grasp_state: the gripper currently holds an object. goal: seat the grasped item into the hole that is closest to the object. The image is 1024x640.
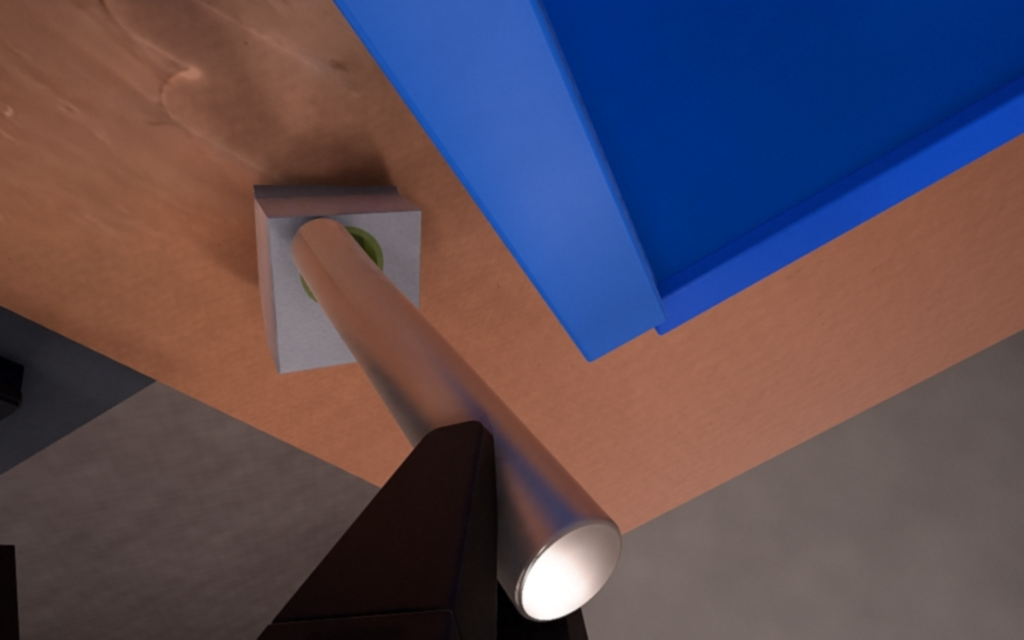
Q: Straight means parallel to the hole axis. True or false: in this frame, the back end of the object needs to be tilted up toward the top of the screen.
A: True
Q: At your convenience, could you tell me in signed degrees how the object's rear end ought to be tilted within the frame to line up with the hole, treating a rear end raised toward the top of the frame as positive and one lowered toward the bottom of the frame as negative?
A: +3°
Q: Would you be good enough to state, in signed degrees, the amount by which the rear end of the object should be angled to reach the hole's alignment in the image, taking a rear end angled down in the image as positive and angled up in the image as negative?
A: -3°
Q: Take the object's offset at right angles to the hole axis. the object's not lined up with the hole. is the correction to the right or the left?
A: to the right
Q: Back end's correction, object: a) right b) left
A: b
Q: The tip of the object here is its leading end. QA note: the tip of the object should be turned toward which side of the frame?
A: Right
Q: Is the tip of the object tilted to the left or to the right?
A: The tip is tilted to the left.
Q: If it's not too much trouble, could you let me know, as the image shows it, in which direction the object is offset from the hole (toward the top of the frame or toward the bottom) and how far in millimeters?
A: Toward the top of the frame, 11.2 mm
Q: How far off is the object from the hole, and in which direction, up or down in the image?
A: 11.2 mm up
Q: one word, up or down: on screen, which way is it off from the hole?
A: up
